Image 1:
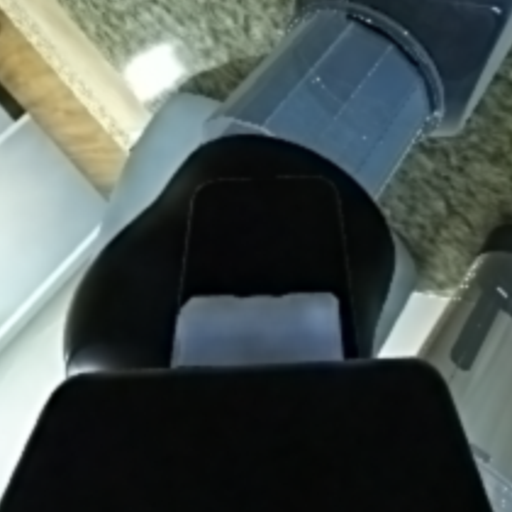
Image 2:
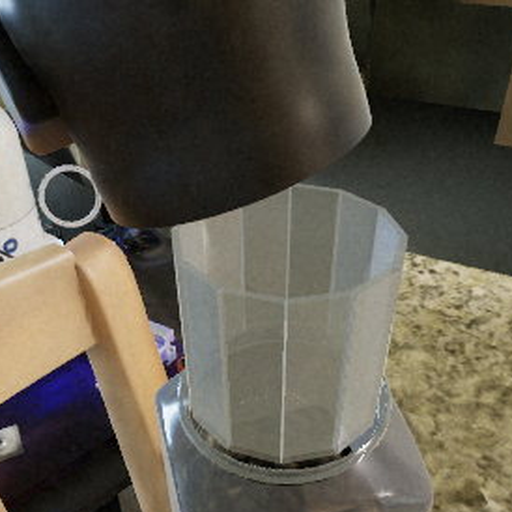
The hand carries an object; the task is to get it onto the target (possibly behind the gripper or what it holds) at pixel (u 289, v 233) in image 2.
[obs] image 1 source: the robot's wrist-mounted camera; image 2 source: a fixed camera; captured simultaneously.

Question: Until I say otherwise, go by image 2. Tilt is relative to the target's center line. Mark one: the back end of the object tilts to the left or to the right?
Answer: left

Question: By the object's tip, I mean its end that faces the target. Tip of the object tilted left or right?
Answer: Right

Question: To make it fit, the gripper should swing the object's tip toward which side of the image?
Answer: Left

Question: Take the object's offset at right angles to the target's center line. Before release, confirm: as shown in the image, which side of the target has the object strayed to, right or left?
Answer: Left

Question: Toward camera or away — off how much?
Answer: 6 mm away from the camera.

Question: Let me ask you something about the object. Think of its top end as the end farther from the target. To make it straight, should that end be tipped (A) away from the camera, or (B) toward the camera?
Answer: B
